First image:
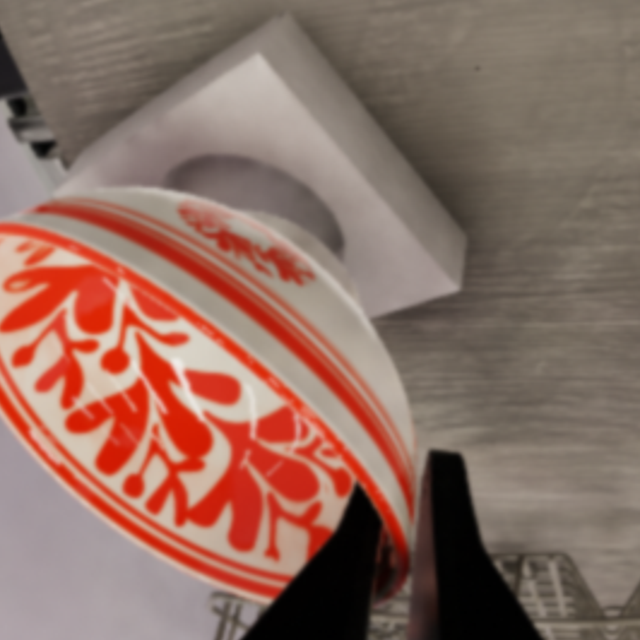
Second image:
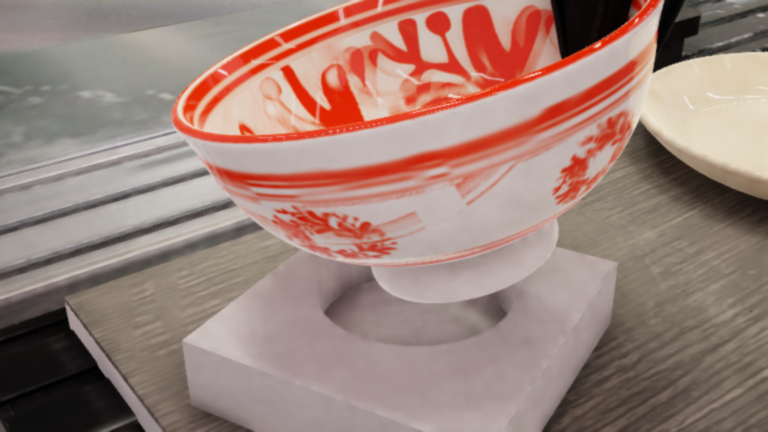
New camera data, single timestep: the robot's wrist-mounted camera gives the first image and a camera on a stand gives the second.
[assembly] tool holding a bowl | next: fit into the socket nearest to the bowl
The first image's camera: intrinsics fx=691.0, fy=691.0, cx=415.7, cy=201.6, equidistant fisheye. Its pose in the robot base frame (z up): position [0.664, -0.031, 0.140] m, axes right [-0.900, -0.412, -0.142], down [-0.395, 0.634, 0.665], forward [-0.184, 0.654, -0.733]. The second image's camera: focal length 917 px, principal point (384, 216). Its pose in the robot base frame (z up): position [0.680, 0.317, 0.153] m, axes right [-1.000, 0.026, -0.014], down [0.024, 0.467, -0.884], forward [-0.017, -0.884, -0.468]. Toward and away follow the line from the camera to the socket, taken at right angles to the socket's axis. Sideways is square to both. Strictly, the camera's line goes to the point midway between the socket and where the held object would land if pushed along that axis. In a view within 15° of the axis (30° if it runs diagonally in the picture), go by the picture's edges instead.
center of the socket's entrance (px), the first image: (247, 233)
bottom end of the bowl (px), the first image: (278, 288)
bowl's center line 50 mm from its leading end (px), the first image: (169, 428)
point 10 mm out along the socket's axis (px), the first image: (235, 260)
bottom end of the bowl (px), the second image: (465, 253)
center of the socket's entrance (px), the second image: (415, 287)
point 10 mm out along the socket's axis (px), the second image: (415, 255)
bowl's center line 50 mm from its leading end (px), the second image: (418, 74)
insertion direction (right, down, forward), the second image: [0.01, 0.88, 0.47]
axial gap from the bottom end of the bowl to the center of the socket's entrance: 11.3 mm
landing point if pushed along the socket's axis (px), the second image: (464, 290)
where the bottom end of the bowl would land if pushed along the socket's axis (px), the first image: (290, 256)
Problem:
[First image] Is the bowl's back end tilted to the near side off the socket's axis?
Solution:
yes
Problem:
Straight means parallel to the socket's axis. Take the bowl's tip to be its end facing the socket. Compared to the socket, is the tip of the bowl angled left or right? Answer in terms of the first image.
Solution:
Right.
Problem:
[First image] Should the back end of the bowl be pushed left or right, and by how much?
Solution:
Right, 14°
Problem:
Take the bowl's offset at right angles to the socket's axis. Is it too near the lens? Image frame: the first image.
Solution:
No
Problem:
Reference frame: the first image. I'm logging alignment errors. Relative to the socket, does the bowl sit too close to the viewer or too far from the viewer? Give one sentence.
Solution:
It sits too far from the viewer.
